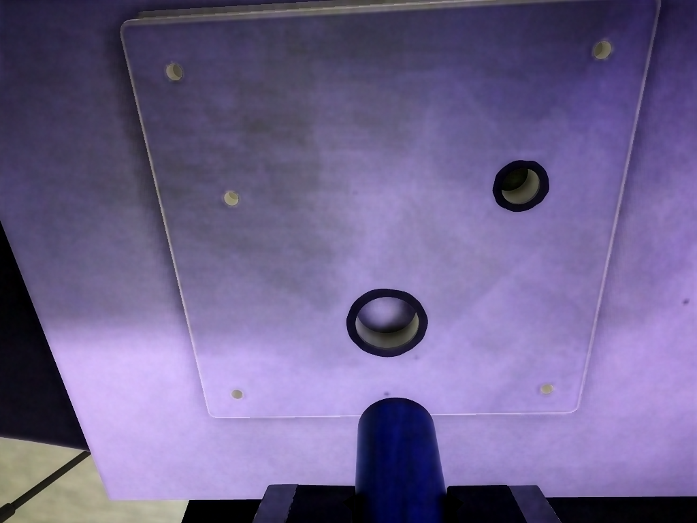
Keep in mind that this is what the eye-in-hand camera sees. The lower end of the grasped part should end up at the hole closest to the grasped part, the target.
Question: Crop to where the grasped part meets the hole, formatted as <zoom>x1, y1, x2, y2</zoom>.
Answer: <zoom>210, 143, 590, 523</zoom>
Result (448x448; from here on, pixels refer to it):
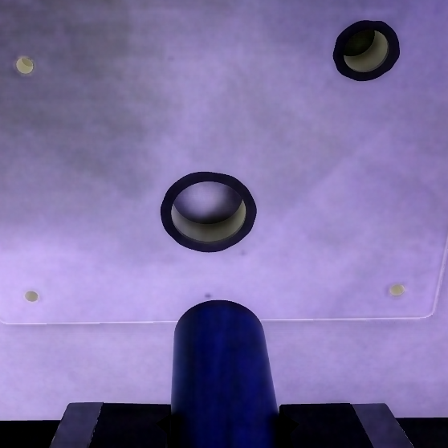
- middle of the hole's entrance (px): [208, 213]
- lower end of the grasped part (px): [219, 336]
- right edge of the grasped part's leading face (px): [264, 334]
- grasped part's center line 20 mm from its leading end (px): [223, 424]
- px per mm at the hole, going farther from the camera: 3.6
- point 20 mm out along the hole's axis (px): [212, 270]
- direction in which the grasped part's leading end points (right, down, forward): [0.05, -0.33, 0.94]
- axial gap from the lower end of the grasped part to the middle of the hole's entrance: 34.9 mm
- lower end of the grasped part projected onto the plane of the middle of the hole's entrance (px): [211, 224]
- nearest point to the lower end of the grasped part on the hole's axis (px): [215, 324]
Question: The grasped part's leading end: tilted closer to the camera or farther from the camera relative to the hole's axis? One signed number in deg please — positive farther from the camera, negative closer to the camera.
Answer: 7
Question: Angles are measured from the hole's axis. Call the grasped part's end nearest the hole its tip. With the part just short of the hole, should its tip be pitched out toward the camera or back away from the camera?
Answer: Out toward the camera
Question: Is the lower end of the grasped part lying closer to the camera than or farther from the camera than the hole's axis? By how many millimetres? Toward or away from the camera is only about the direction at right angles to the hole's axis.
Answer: farther, 3.0 mm
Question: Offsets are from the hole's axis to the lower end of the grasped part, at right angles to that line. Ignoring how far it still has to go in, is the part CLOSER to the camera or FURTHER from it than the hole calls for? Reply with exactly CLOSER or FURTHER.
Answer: FURTHER
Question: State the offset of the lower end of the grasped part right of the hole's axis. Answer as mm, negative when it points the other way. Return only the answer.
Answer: 0.4
